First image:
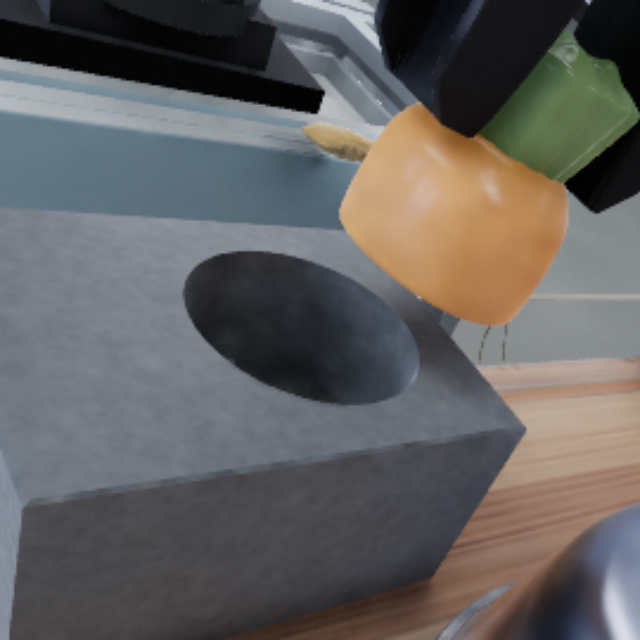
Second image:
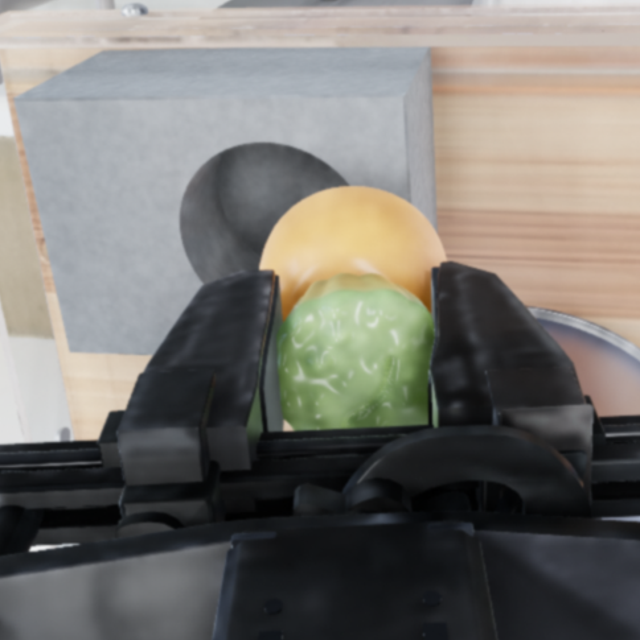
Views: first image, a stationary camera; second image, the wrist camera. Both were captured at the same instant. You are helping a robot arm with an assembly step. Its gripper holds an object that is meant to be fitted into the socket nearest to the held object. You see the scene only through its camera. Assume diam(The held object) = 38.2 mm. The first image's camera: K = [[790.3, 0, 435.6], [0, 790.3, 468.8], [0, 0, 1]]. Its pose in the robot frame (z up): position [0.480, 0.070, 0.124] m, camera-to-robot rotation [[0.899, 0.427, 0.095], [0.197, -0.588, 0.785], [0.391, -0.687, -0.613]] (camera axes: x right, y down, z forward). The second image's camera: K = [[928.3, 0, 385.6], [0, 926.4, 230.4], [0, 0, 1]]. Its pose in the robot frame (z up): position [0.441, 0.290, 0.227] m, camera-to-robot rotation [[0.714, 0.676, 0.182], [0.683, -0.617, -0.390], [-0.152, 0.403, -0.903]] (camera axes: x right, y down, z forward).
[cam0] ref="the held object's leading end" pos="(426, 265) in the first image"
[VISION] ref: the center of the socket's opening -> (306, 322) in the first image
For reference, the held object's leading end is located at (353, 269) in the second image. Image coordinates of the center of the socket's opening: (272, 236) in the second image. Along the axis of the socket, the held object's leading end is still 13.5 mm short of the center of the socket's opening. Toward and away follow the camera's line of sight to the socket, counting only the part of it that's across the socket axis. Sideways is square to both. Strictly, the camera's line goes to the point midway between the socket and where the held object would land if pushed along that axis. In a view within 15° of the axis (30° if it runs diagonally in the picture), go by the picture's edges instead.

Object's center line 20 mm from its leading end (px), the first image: (487, 170)
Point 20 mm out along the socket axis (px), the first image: (342, 224)
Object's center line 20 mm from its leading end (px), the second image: (354, 316)
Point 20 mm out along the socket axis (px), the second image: (246, 276)
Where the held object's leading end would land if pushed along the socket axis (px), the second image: (365, 242)
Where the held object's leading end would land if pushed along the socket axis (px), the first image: (400, 323)
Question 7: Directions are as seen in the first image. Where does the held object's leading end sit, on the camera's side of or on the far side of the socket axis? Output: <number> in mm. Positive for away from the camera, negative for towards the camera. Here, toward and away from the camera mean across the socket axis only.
13.0
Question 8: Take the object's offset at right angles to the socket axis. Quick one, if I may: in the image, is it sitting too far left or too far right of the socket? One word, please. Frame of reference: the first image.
right
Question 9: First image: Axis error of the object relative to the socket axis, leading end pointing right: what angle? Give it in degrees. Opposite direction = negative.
-8
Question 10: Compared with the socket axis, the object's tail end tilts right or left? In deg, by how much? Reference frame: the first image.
8° right
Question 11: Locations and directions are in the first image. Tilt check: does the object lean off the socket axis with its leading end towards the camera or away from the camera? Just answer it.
Towards
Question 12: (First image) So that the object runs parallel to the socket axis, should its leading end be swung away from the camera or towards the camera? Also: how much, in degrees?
7° away
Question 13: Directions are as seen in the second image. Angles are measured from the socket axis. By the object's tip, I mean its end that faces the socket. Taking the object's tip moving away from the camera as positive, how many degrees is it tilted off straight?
6°
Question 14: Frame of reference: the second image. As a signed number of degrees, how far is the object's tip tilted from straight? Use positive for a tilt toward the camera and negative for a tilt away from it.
-6°
